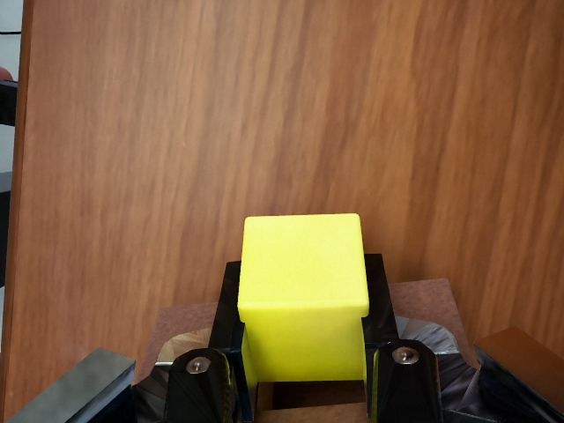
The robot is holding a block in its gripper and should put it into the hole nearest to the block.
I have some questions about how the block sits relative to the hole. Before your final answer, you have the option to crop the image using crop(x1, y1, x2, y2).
crop(140, 123, 440, 423)
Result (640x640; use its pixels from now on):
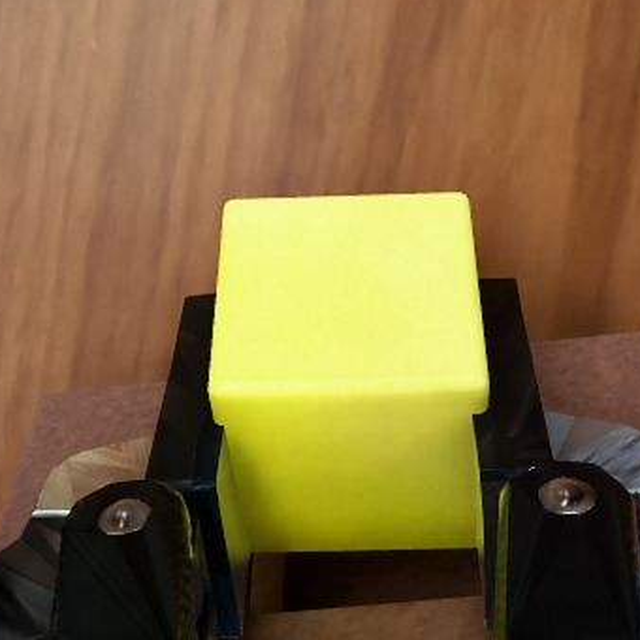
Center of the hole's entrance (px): (382, 499)
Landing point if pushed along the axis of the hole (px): (365, 479)
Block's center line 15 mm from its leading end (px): (355, 368)
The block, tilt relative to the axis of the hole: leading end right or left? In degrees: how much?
5° left
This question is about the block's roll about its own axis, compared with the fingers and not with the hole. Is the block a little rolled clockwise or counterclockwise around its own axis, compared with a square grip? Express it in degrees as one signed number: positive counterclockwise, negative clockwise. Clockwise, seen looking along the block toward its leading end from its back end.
0
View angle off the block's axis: 38°
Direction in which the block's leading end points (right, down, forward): [0.06, 0.76, 0.65]
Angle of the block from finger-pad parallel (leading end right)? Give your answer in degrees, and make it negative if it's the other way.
-2
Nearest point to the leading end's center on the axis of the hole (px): (376, 468)
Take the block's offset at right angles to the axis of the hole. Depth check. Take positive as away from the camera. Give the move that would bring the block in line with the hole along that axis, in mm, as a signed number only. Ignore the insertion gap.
-3.9
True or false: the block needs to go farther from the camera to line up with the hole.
False
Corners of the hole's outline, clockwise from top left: (265, 422), (500, 399), (526, 592), (245, 615)
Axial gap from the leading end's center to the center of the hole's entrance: 5.0 mm
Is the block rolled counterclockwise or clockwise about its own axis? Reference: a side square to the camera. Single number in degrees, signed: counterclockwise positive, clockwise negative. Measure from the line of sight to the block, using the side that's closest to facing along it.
-2
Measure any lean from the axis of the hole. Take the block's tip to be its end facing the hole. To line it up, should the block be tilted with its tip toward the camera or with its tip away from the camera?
Tilt it 11° with its tip toward the camera.
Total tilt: 12°
